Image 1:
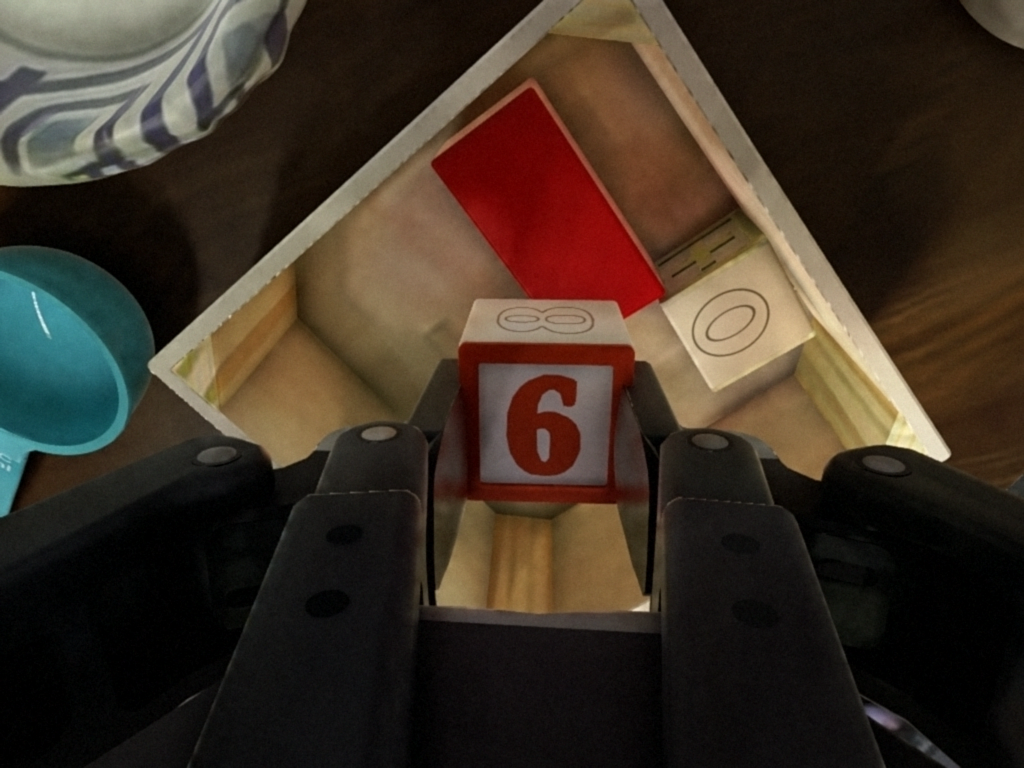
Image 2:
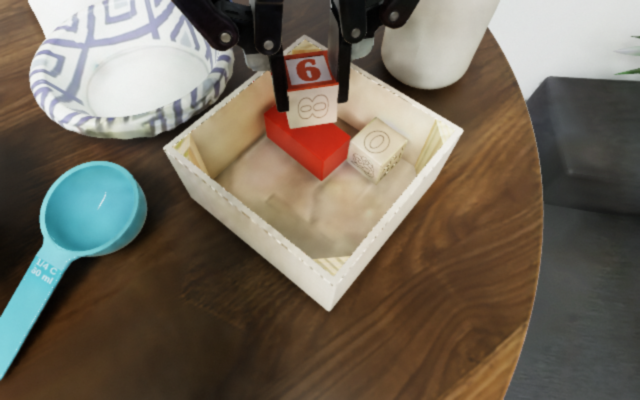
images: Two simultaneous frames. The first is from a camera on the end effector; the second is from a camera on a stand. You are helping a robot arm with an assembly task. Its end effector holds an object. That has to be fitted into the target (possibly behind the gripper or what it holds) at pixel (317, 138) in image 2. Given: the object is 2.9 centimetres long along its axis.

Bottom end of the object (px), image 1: (544, 367)
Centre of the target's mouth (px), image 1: (551, 411)
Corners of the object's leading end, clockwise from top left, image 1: (474, 297), (617, 299), (610, 432), (476, 429)
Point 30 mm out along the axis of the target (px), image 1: (551, 490)
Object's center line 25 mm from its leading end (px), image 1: (543, 416)
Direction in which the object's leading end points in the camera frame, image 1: [0.05, -0.36, 0.93]
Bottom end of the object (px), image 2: (309, 109)
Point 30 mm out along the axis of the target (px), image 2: (317, 105)
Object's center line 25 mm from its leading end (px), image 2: (308, 75)
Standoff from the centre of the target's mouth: 9.2 mm
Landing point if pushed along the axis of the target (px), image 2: (309, 119)
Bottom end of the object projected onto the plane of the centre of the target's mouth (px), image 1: (544, 348)
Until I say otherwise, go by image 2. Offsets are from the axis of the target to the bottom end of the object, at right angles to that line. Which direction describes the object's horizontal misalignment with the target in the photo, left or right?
Left
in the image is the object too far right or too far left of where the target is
too far left
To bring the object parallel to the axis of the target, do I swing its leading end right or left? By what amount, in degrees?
Left, 1 degree
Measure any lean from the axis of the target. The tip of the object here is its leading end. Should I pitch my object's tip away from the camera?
Yes.
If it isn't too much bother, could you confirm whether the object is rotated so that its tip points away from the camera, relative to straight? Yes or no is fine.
No
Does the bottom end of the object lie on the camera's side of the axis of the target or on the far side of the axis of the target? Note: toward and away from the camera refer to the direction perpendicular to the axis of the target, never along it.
Far side
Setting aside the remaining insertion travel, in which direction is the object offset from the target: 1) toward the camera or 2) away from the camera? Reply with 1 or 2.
2
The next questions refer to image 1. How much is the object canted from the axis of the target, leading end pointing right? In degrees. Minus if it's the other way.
0
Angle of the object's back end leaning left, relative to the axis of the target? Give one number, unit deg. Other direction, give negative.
0
